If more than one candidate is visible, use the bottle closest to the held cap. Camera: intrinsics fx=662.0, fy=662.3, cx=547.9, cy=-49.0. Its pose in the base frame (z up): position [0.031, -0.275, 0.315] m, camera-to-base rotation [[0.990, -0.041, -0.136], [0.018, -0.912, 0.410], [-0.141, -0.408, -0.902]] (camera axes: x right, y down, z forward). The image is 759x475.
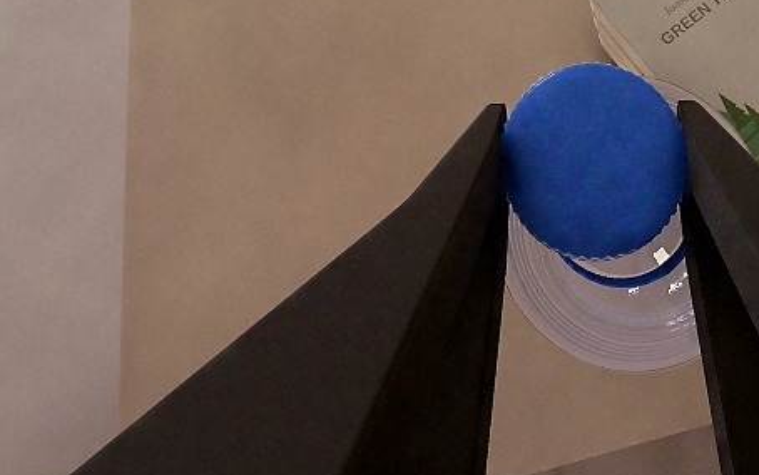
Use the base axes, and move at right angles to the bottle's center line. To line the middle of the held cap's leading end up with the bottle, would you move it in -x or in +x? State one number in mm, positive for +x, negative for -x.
3.6
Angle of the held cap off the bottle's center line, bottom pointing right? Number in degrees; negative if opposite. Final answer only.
-5
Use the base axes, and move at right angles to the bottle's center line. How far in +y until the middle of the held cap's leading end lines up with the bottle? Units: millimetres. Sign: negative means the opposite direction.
-4.5
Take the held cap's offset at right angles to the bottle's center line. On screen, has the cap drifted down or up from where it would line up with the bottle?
Up
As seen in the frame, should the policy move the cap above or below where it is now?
Below
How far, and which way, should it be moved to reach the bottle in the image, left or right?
3.6 mm right
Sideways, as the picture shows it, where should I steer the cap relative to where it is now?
Further right
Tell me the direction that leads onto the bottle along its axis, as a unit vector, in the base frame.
[0.00, 0.00, -1.00]
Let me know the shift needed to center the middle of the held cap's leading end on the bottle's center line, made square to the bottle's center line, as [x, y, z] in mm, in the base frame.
[3.6, -4.5, 0.0]
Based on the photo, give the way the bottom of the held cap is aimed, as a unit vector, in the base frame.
[-0.09, 0.01, -1.00]
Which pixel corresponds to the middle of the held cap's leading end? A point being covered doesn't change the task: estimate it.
(592, 163)
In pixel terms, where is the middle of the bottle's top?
(616, 195)
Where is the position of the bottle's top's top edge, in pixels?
(613, 119)
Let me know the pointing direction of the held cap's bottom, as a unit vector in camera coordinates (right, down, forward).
[0.05, 0.40, 0.92]
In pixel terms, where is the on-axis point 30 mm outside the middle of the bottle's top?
(605, 178)
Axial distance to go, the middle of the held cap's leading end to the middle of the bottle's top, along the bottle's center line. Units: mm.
Can't tell exactly from nearly end-on: roughly 0 to 9 mm. A look from the side would help.
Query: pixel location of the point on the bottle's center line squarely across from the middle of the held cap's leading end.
(614, 192)
